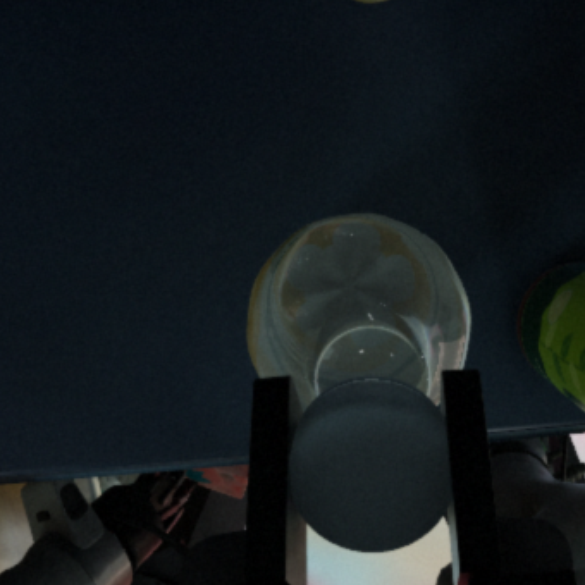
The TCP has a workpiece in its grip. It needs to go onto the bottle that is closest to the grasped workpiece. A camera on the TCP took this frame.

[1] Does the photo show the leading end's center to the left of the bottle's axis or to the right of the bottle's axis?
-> left
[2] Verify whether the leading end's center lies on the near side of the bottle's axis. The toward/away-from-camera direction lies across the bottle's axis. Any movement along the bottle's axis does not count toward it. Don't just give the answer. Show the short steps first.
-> Leading end at (372, 451), bottle at (370, 382)
Gap along the axis ≈ 9.7 mm
Pushed straight on, it lands at (370, 434)
Its miss has a component of 52.0 px to the far side
Scale that way ≈ 4.75 px/mm
Offset = 52.0 / 4.75 = 10.9 mm
=> no
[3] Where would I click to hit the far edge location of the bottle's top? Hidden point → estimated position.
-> (379, 440)
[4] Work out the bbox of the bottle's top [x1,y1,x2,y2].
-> [308, 321, 431, 440]
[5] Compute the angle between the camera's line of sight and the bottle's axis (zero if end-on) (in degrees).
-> 15 deg
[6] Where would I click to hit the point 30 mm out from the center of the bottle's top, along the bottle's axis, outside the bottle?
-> (379, 429)
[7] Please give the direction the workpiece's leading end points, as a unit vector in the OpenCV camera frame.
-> [-0.03, -0.30, 0.95]
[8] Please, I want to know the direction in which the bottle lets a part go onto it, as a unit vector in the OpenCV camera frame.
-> [-0.09, -0.31, 0.95]
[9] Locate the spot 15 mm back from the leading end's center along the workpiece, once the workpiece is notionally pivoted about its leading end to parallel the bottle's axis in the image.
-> (376, 481)
